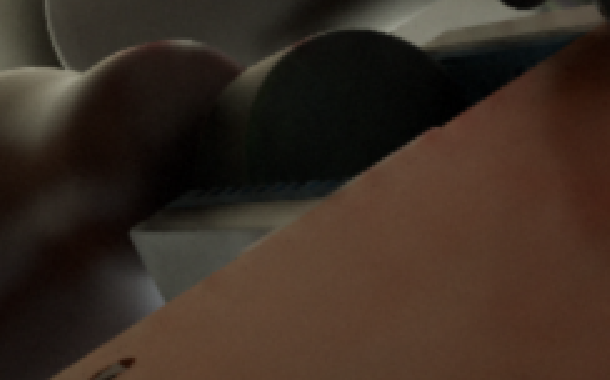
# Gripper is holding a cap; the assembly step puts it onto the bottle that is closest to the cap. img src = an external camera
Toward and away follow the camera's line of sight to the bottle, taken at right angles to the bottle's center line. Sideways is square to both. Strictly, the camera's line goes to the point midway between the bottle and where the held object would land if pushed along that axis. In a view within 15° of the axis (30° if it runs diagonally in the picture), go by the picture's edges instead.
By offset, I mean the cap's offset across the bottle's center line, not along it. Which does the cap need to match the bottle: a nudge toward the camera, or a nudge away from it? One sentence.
It needs a nudge toward the camera.

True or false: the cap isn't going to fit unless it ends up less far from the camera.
True

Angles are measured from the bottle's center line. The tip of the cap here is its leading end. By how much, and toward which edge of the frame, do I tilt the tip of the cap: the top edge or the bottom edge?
3° toward the bottom edge

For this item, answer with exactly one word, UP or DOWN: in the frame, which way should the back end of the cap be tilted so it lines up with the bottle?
UP

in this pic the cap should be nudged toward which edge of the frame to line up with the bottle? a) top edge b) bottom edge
a

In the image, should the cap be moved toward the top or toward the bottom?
Top
